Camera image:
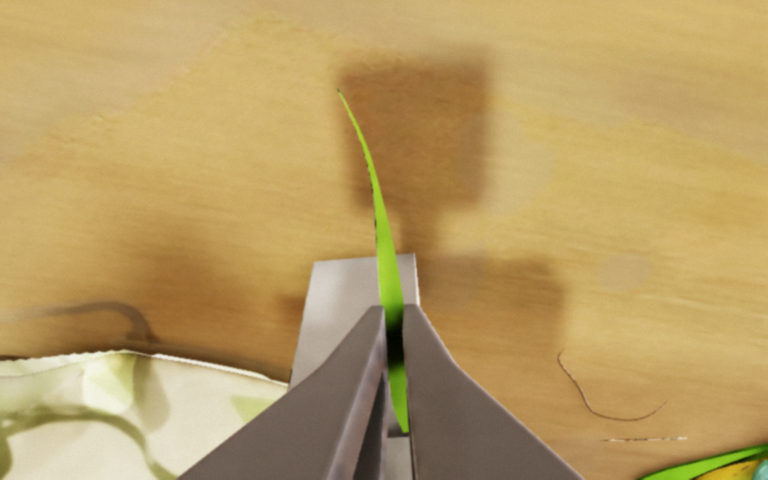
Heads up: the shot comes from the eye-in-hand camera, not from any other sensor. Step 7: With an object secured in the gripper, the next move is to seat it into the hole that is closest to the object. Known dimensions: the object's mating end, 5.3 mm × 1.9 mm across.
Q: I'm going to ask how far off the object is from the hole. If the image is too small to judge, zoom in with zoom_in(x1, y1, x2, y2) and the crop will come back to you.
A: zoom_in(330, 330, 480, 480)
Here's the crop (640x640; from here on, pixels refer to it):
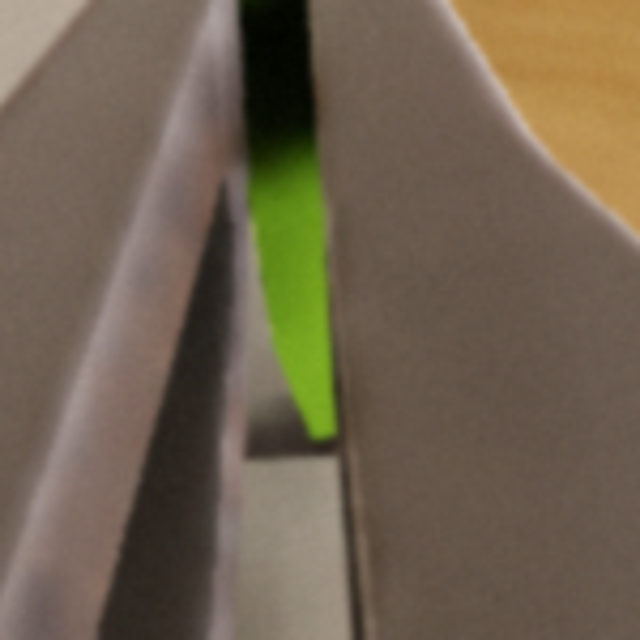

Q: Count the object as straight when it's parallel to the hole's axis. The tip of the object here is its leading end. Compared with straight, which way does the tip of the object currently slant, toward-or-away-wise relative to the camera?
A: Toward the camera

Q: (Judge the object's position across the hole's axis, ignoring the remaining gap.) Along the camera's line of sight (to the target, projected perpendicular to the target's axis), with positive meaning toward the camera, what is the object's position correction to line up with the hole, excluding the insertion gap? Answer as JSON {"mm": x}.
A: {"mm": -2}

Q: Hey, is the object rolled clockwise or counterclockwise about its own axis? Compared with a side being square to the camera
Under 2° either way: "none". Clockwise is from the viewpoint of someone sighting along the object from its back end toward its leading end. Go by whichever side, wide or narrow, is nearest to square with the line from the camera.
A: counterclockwise

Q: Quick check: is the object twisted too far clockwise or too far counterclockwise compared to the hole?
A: counterclockwise

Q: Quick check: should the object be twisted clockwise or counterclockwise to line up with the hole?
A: clockwise

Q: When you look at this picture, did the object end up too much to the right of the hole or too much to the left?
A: right

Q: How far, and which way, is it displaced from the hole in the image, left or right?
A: 3 mm right
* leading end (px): (327, 423)
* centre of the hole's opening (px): (282, 426)
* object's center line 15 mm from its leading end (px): (299, 218)
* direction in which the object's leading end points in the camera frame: [0.12, 0.90, 0.42]
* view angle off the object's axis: 45.0°
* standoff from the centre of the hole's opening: 3 mm
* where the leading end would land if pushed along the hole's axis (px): (331, 449)
